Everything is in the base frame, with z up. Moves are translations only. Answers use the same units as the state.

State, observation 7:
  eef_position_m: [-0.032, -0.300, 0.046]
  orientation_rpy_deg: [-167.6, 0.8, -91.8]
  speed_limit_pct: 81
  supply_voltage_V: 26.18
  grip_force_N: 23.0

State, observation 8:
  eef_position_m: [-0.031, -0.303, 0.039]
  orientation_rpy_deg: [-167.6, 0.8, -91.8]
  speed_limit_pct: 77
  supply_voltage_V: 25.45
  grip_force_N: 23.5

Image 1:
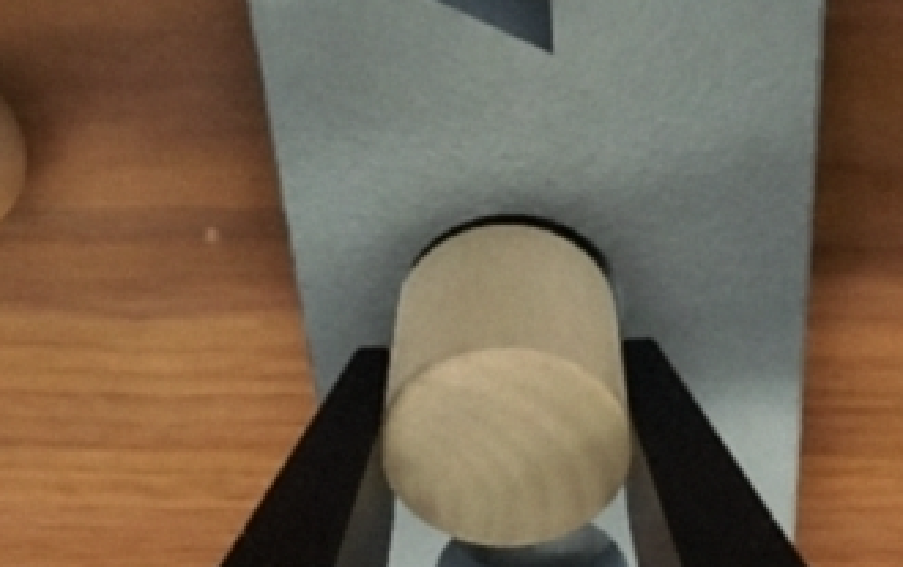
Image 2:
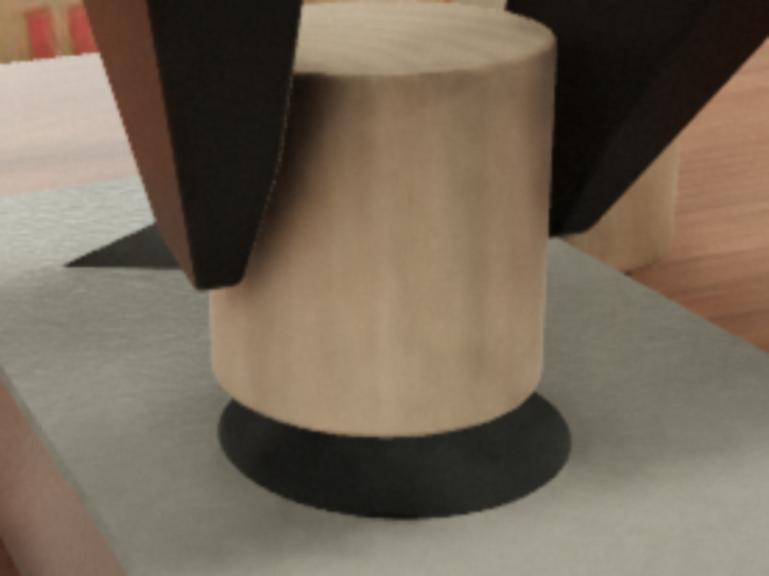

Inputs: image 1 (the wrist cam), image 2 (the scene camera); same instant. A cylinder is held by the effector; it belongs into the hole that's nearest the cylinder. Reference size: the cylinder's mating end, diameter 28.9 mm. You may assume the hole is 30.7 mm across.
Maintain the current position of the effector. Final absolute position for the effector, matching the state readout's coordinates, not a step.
[-0.031, -0.303, 0.039]

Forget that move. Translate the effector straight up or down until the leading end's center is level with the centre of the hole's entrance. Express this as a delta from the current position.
[0.000, 0.000, -0.005]
